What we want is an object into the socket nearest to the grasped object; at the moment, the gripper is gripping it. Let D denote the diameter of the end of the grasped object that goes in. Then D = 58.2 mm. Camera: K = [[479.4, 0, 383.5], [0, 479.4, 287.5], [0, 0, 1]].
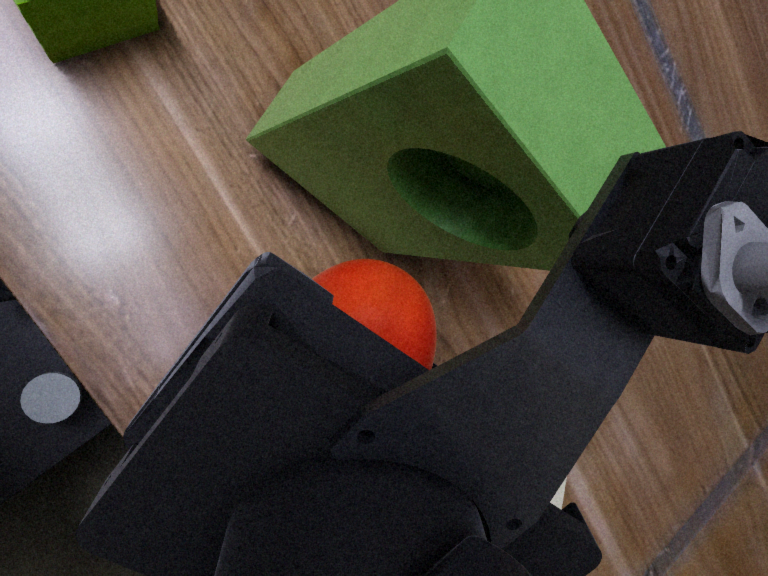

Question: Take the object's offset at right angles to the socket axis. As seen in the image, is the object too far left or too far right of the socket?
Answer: Too far left
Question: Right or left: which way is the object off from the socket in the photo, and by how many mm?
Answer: Left, 7 mm
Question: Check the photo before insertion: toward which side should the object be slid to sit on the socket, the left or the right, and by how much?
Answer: The right, 7 mm
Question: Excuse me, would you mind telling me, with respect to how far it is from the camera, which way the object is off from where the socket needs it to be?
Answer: Too far from the camera
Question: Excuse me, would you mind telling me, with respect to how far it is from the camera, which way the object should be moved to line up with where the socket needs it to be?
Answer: Nearer the camera
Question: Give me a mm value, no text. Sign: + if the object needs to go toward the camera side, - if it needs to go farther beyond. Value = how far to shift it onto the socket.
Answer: 11
